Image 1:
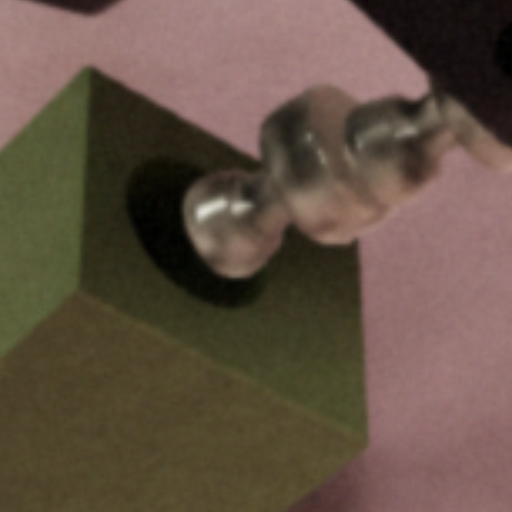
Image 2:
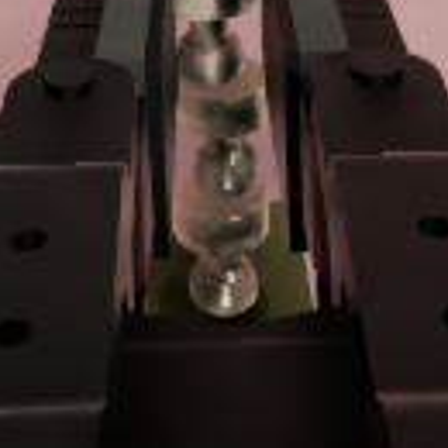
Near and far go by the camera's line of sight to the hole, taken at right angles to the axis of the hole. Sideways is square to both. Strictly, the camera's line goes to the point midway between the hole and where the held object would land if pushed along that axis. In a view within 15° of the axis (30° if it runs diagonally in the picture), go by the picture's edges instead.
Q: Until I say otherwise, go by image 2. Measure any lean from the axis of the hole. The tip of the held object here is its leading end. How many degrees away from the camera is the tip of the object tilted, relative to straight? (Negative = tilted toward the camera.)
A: -12°

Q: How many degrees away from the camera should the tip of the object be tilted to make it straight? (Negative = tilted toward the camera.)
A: 12°

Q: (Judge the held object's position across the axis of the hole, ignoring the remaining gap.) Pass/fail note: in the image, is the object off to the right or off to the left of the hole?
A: Off to the right

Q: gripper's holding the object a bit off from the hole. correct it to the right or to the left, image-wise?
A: to the left
